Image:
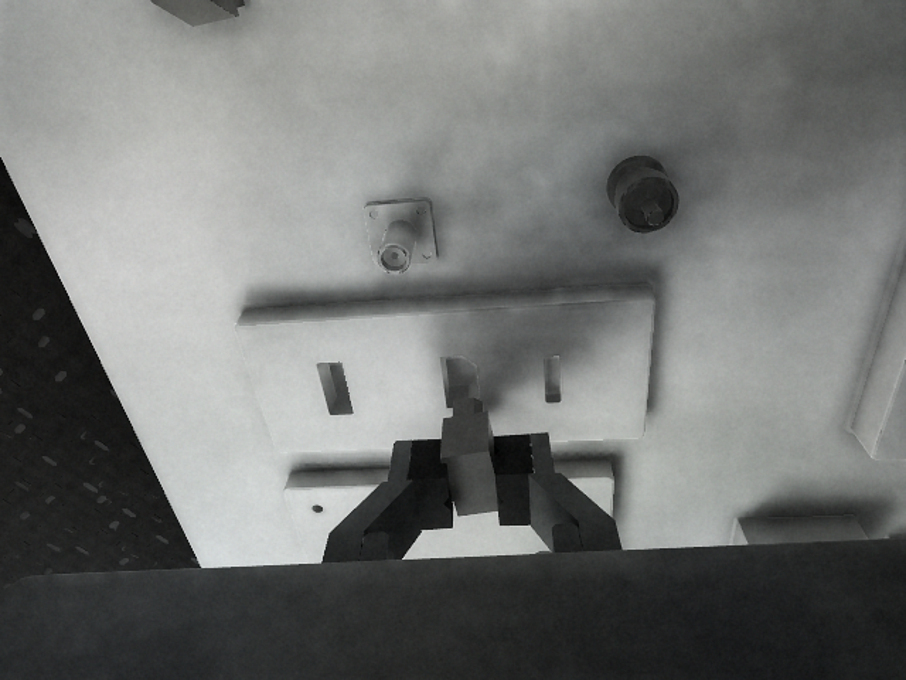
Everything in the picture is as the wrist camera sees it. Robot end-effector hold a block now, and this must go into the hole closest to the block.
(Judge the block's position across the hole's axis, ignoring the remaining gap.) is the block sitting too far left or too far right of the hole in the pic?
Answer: too far right
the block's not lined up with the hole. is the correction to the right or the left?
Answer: to the left
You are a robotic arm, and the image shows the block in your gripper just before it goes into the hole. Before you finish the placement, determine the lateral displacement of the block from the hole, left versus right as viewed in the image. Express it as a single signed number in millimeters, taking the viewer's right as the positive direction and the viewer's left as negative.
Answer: +4.2 mm
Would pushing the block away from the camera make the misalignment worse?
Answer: Yes
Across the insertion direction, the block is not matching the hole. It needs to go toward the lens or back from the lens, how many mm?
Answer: Toward the lens, 8.4 mm.
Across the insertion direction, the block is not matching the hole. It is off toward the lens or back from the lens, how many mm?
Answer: Back from the lens, 8.4 mm.
